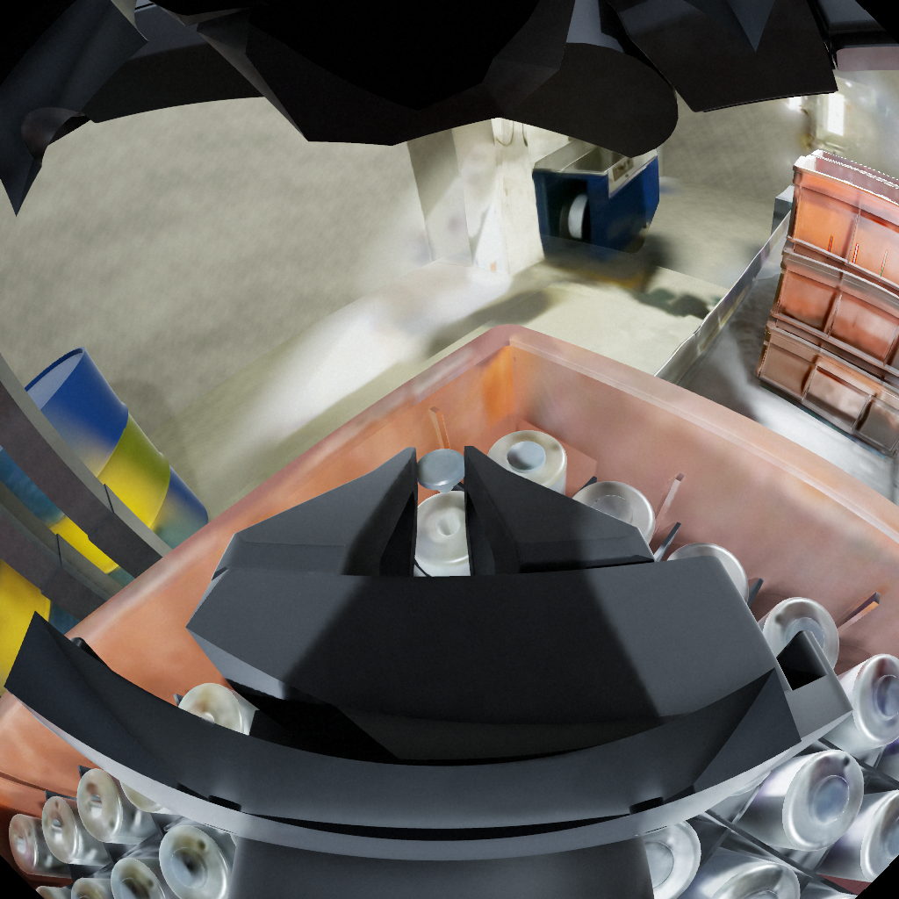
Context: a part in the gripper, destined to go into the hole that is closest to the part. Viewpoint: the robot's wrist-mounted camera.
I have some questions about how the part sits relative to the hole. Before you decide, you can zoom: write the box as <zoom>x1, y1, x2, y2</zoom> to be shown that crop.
<zoom>360, 430, 510, 580</zoom>
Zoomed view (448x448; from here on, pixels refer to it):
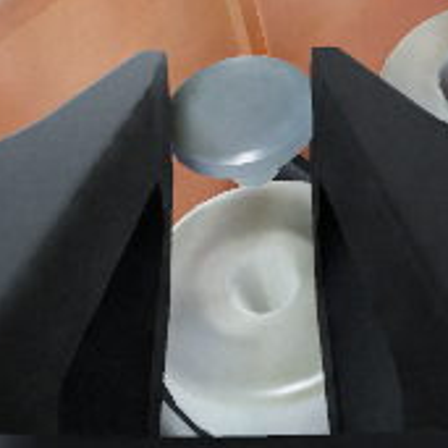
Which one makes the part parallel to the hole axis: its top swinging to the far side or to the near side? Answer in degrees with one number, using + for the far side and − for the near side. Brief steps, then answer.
If it were straight, the part would be seen about 40° from end-on
It's seen about 45° from end-on
Its top leans 45 - 40 = 5° to the far side, so its bottom points to the near side
Answer: -5
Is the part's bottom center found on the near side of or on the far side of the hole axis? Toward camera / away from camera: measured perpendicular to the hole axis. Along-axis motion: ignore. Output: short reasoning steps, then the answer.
Bottom at [254, 169], hole at [262, 282]
Gap along the axis ≈ 25.6 mm
Pushed straight in, it lands at [294, 298]
Its miss has a component of 24.7 px to the near side
Scale that way ≈ 6.68 px/mm
Offset = 24.7 / 6.68 = 3.7 mm
Answer: near side
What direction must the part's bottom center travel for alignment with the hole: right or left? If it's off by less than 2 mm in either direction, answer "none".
left
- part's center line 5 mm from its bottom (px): [246, 136]
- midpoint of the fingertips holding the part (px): [240, 103]
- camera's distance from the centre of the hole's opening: 15.4 cm
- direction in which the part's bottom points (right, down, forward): [0.17, 0.74, 0.65]
